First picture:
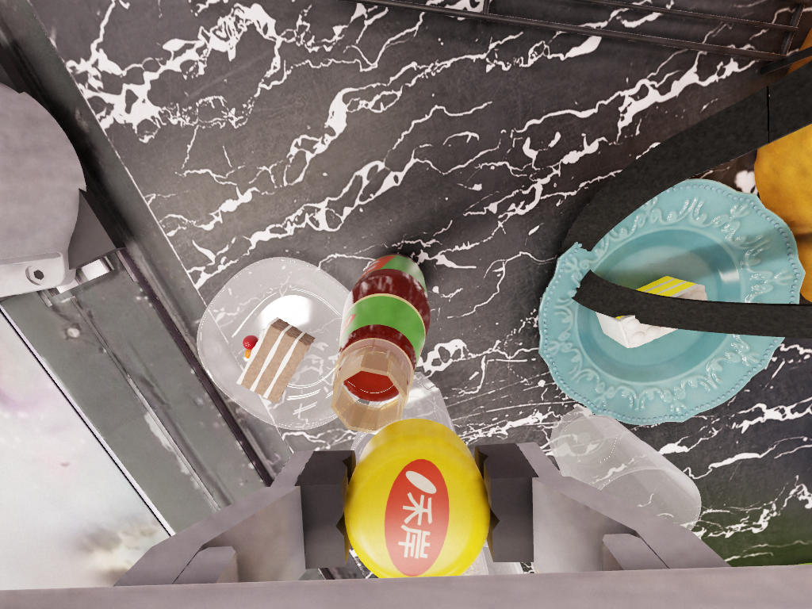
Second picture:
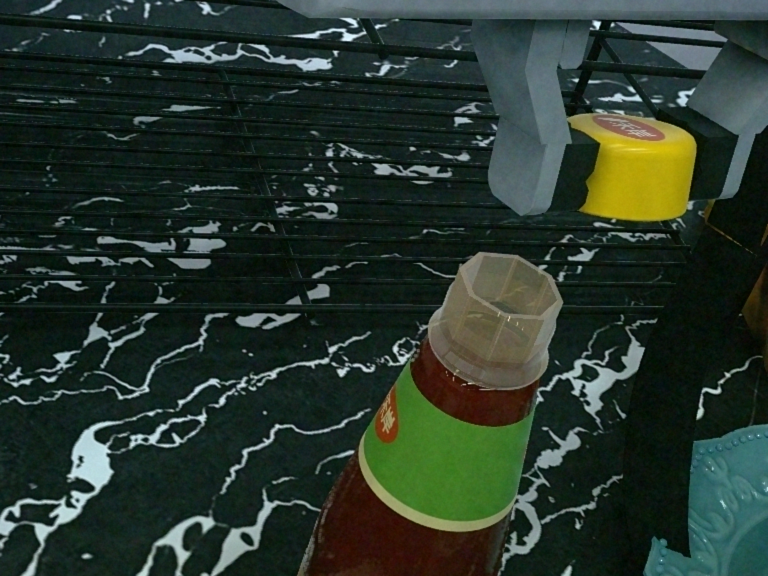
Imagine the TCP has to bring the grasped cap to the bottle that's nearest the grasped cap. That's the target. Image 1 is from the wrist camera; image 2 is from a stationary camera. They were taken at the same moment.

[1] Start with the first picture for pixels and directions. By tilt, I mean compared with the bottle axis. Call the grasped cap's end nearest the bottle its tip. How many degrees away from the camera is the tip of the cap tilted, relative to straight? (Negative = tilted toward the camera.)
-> 19.9°
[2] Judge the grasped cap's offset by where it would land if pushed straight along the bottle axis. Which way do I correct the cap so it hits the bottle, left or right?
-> left
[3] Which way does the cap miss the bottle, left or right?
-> right
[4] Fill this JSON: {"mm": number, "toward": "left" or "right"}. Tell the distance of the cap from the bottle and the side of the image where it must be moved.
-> {"mm": 15.8, "toward": "left"}
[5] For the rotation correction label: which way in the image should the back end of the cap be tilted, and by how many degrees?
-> Right, 2.5°
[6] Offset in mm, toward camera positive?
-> -3.8 mm
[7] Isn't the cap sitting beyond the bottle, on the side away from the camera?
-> Yes
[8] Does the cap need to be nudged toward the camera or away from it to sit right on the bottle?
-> Toward it
